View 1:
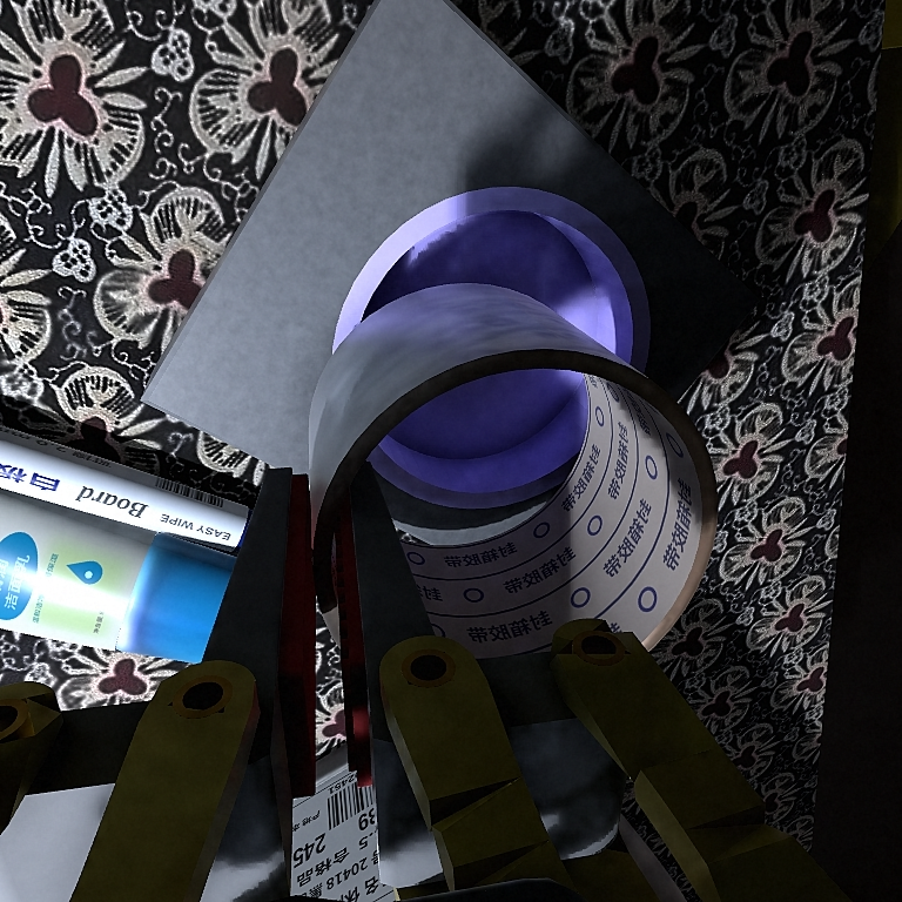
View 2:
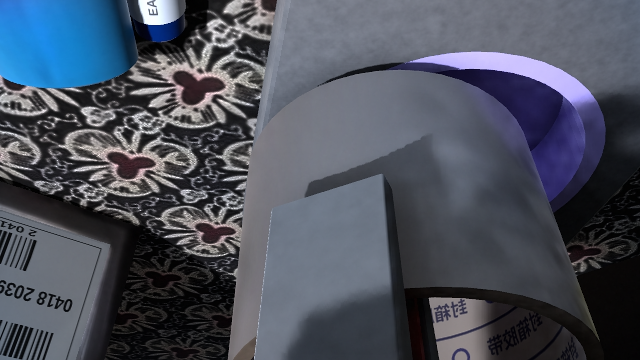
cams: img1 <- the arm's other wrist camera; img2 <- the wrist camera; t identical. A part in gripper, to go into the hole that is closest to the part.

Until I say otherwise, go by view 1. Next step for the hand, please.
Swing the part's rear end 4° right, pivoting on its leading end. Shift the part 13.6 mm right and 14.6 mm up in the image. Then push it straight in.
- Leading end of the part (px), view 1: [459, 430]
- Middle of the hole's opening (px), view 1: [499, 364]
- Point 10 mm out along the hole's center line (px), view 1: [511, 376]
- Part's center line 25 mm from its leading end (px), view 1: [480, 471]
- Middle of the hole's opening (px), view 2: [446, 170]
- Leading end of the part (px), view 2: [387, 180]
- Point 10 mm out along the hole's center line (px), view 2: [451, 196]
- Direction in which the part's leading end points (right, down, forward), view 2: [-0.01, -0.74, 0.68]
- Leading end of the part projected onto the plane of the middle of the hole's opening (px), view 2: [384, 158]
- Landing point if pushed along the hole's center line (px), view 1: [451, 418]
